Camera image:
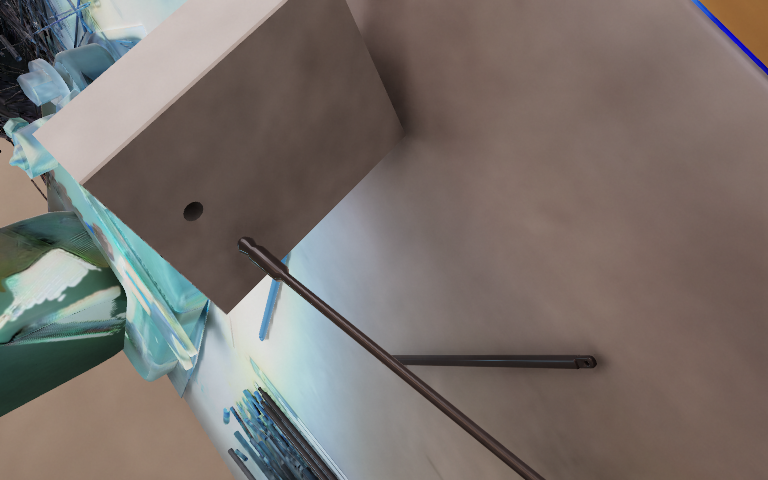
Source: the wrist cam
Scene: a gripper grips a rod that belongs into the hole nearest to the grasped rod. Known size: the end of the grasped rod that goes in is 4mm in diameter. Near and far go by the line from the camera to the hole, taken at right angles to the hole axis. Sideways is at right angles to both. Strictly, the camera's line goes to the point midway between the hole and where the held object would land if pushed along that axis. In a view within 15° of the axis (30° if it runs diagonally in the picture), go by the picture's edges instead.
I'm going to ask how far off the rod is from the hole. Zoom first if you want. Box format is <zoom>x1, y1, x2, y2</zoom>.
<zoom>150, 130, 380, 360</zoom>
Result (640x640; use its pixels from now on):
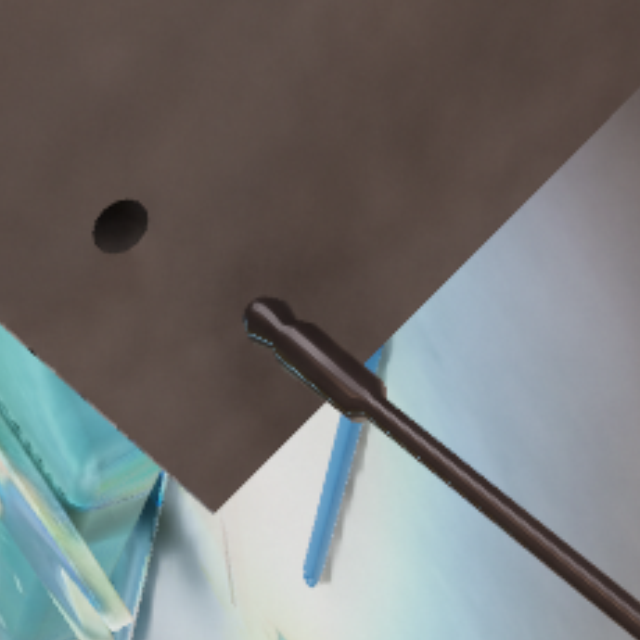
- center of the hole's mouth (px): (120, 226)
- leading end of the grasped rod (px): (255, 311)
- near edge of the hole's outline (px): (102, 210)
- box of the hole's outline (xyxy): [93, 199, 147, 253]
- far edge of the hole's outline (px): (138, 242)
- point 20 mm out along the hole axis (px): (264, 355)
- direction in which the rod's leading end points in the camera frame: [-0.69, -0.47, 0.55]
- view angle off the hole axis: 41 degrees
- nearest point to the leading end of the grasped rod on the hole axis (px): (207, 304)
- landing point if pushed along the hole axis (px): (168, 234)

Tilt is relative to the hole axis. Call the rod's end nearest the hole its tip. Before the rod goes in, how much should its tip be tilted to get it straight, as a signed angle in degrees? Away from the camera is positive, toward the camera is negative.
+2°

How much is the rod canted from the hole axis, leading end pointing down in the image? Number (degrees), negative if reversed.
+2

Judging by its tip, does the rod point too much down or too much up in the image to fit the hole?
down

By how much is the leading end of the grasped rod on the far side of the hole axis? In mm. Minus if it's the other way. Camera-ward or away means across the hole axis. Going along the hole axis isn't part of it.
+4.1

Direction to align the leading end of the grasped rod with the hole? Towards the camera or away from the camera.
towards
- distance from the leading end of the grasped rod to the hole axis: 4.5 mm
